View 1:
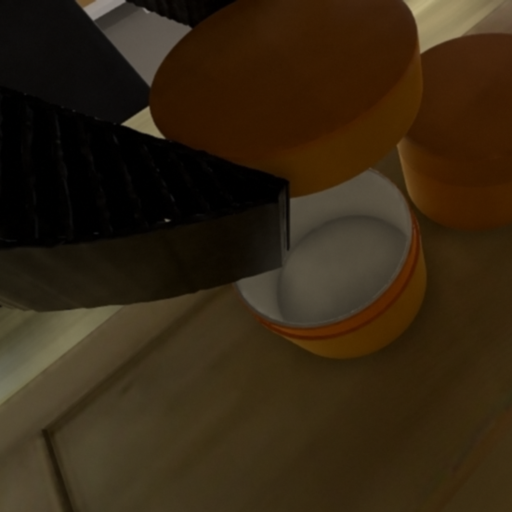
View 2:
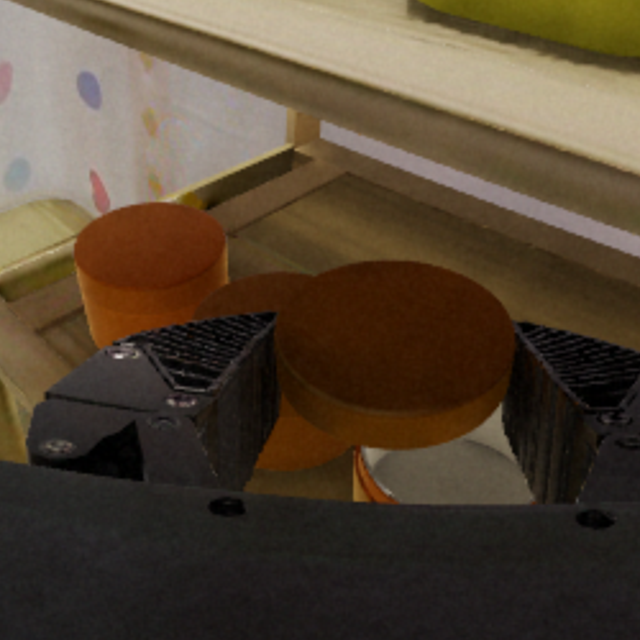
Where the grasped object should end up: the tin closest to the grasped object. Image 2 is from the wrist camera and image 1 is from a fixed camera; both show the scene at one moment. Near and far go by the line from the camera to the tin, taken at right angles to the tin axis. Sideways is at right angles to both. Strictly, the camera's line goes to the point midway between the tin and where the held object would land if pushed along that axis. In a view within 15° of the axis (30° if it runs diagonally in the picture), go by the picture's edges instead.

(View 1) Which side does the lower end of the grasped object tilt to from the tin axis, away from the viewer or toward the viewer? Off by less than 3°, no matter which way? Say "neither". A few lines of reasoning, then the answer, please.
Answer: Lower end at (301, 102)
10 mm back along its center line: (281, 56)
If it were straight, that would be at (281, 57)
The difference has a component of 0.3 px away from the viewer
At about 3.07 px/mm, that's 0.3 / 3.07 = 0.1 mm
Its top leans asin(0.1 / 10) = 1° that way, so its lower end points toward the viewer
Answer: neither

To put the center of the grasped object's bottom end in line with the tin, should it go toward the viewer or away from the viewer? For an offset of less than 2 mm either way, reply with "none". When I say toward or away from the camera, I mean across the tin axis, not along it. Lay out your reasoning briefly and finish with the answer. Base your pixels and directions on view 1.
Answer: View 1: lower end at (301, 102), tin at (318, 235)
View 2: lower end at (393, 363), tin at (460, 441)
Let g be the gap along the axis, d the offset away from view 1's camera, and s the offset to the right in view 1
s ≈ 11.5 mm
In view 1 it looks 25.5 mm out along the axis: 0.61 g + 0.79 d - 0.08 s = 25.5
In view 2 it looks 14.9 mm out along the axis: 0.67 g - 0.57 d + 0.48 s = 14.9
Solving: g = 25.6 mm, d = 13.7 mm
Answer: Toward

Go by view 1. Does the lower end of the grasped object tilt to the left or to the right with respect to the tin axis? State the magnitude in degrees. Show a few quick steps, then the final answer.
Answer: Lower end at (301, 102)
10 mm back along its center line: (281, 56)
If it were straight, that would be at (281, 57)
The difference has a component of 0.6 px to the right
At about 5.28 px/mm, that's 0.6 / 5.28 = 0.1 mm
Its top leans asin(0.1 / 10) = 1° that way, so its lower end points to the left
Answer: Left, 1°
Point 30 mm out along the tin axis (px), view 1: (261, 150)
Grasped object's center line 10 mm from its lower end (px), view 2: (395, 329)
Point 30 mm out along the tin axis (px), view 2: (475, 353)
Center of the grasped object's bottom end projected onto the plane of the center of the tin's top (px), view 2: (387, 437)
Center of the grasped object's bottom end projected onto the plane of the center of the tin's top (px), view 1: (337, 180)

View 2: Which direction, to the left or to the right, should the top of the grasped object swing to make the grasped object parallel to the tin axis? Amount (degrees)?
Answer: Right, 1°

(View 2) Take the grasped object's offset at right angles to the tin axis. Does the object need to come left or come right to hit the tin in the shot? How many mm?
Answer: Right, 17.8 mm
